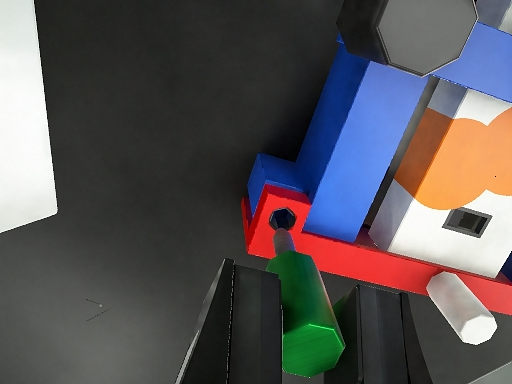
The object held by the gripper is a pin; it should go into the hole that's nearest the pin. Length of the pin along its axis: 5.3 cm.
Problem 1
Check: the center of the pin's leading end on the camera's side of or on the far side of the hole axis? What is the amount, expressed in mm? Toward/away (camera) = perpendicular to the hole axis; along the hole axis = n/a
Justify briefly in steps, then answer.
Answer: Leading end at [280, 231], hole at [282, 219]
Gap along the axis ≈ 12.9 mm
Pushed straight in, it lands at [275, 213]
Its miss has a component of 7.8 px towards the camera
Scale that way ≈ 2.59 px/mm
Offset = 7.8 / 2.59 = 3.0 mm
=> camera's side, 3.0 mm
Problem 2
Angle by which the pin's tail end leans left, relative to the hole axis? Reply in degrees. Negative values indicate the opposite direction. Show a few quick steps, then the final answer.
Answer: Leading end at [280, 231]
50 mm back along its center line: [307, 342]
If it were straight, that would be at [312, 343]
The difference has a component of 4.4 px left
At about 4.78 px/mm, that's 4.4 / 4.78 = 0.9 mm
Its tail end leans asin(0.9 / 50) = 1° that way, so its leading end points right
=> +1
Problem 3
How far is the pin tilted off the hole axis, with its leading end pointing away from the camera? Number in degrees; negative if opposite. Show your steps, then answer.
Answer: Leading end at [280, 231]
50 mm back along its center line: [307, 342]
If it were straight, that would be at [312, 343]
The difference has a component of 2.6 px towards the camera
At about 3.71 px/mm, that's 2.6 / 3.71 = 0.7 mm
Its tail end leans asin(0.7 / 50) = 1° that way, so its leading end points away from the camera
=> +1
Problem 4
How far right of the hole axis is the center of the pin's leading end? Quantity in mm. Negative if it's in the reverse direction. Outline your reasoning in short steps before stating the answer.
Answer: Leading end at [280, 231], hole at [282, 219]
Gap along the axis ≈ 12.9 mm
Pushed straight in, it lands at [275, 213]
Its miss has a component of 5.0 px left
Scale that way ≈ 2.91 px/mm
Offset = 5.0 / 2.91 = 1.7 mm
=> -1.7
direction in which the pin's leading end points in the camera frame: [-0.06, -0.38, 0.92]
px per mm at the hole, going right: 2.9
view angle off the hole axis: 28°
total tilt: 1°
